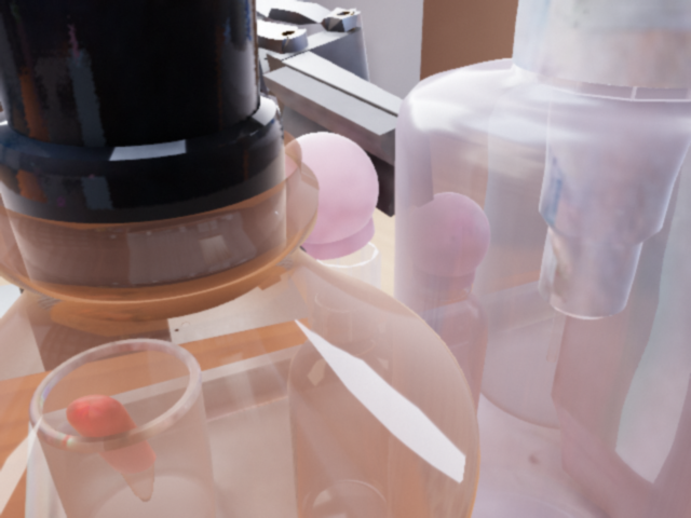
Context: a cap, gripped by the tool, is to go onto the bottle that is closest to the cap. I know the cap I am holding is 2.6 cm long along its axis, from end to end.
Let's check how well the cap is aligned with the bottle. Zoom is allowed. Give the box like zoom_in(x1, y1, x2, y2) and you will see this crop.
zoom_in(210, 110, 420, 320)
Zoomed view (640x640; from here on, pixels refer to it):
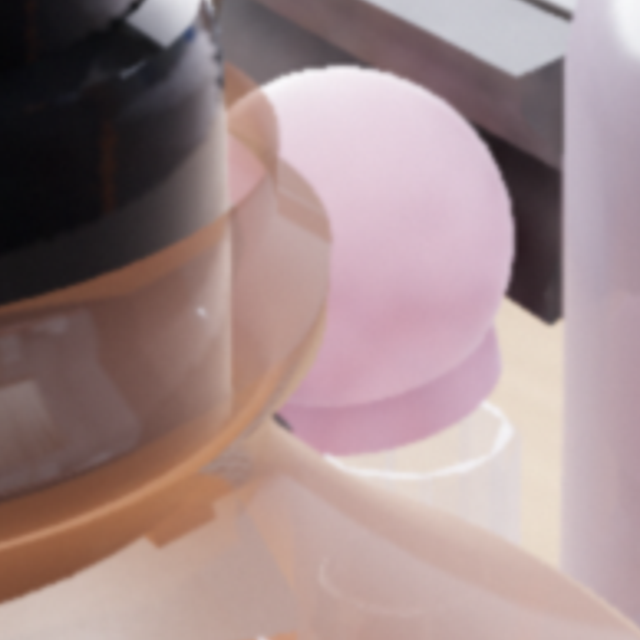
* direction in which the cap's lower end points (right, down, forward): [0.22, 0.82, 0.53]
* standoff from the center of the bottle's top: 4.3 mm
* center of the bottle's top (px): (405, 429)
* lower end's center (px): (381, 387)
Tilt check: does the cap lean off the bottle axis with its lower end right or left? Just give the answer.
right
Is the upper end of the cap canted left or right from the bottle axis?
left
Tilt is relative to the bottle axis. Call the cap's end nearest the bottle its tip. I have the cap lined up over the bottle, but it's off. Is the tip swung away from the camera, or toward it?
Away from the camera.
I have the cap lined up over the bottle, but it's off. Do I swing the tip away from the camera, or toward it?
Toward the camera.
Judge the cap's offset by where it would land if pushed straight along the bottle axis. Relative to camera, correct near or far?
Far
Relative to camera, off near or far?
Near
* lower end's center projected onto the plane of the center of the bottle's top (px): (382, 436)
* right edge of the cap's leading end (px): (503, 363)
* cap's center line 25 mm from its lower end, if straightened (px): (374, 73)
